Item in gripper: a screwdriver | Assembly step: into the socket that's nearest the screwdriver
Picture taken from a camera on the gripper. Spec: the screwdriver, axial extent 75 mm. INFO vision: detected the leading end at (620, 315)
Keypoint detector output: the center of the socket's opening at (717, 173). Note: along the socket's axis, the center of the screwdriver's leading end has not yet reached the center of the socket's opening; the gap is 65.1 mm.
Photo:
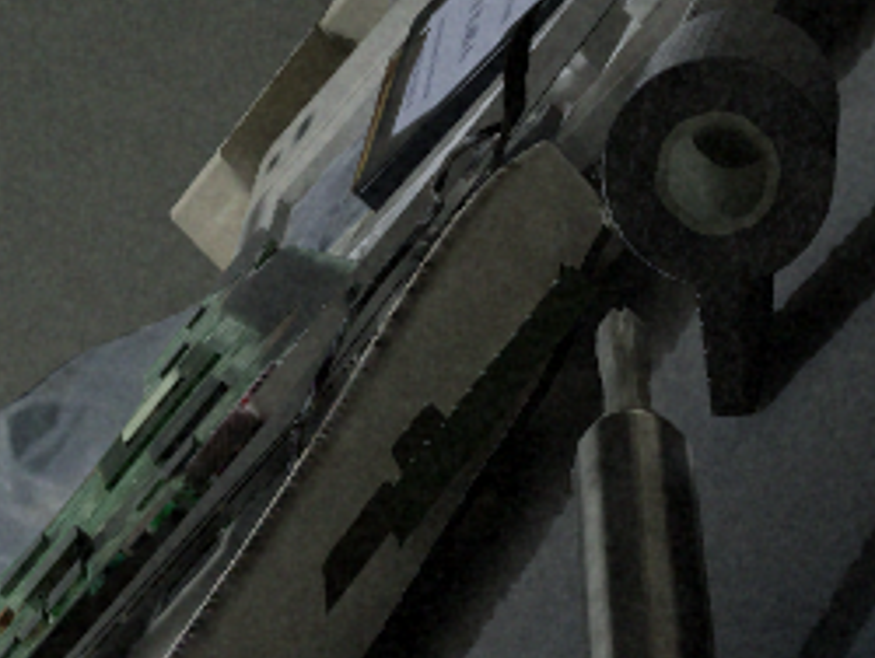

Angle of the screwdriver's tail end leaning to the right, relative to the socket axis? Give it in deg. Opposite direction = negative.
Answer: +6
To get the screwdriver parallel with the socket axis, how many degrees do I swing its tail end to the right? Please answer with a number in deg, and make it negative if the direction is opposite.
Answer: -6
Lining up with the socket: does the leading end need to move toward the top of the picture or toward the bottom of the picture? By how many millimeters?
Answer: 0 mm
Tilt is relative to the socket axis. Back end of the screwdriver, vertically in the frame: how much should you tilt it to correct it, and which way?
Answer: 24°, up
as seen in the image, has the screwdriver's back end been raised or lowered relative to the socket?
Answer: it's been lowered.
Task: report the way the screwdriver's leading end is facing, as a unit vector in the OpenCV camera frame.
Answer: [-0.08, -0.57, 0.82]
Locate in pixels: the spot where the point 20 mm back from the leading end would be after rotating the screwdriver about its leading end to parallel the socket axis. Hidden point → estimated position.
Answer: (593, 379)
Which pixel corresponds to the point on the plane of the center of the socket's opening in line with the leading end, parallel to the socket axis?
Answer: (680, 172)
